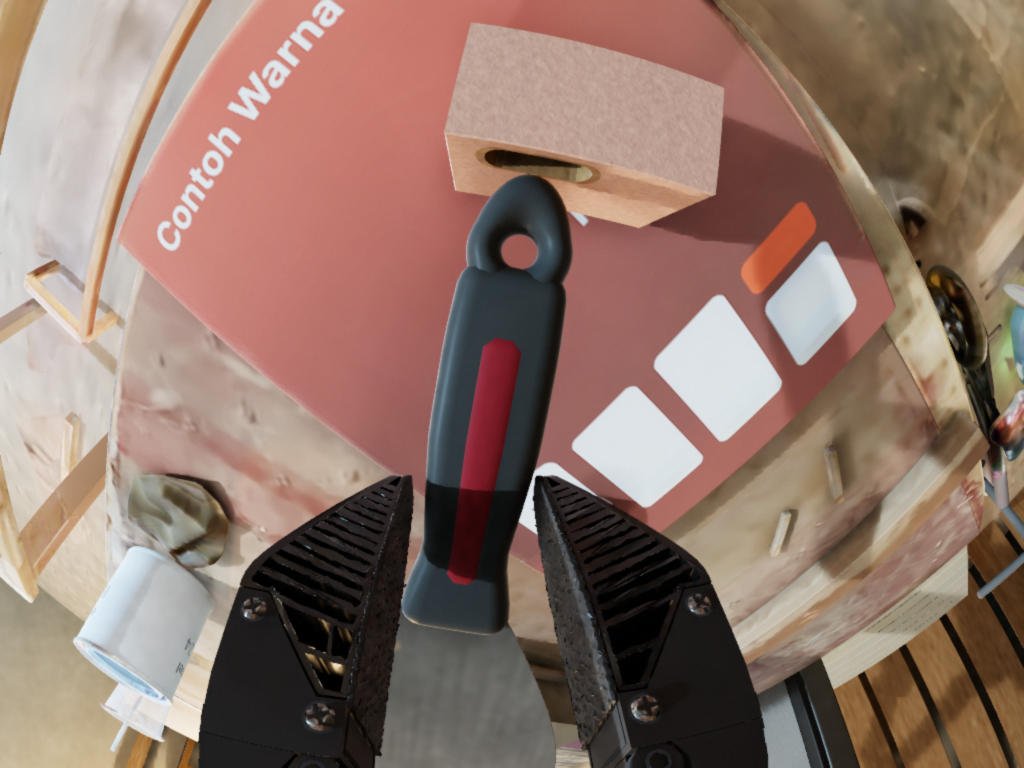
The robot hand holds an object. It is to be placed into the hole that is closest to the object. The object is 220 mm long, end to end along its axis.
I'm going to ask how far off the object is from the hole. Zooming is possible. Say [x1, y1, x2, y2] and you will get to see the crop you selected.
[270, 40, 770, 540]
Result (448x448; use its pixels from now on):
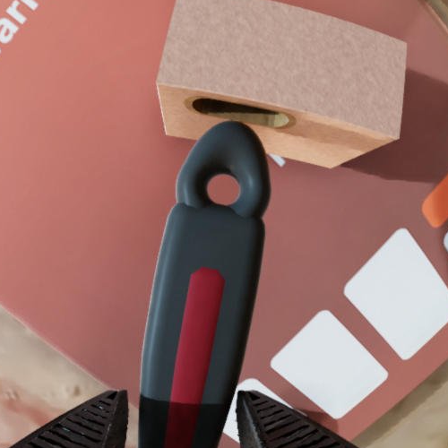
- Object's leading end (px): (236, 121)
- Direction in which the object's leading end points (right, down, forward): [0.18, -0.98, -0.11]
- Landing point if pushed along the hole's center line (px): (237, 114)
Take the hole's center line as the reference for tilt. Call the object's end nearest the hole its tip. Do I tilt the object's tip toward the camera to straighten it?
Yes.
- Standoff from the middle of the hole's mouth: 2.3 mm
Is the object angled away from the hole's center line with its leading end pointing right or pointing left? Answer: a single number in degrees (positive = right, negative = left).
0
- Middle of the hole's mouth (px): (240, 112)
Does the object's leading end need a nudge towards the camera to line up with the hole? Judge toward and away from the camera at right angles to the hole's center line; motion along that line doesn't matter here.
Yes
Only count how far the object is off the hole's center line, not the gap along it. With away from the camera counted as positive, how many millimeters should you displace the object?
-1.8 mm
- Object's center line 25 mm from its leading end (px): (221, 204)
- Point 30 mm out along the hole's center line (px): (222, 213)
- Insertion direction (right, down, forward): [0.17, -0.97, -0.15]
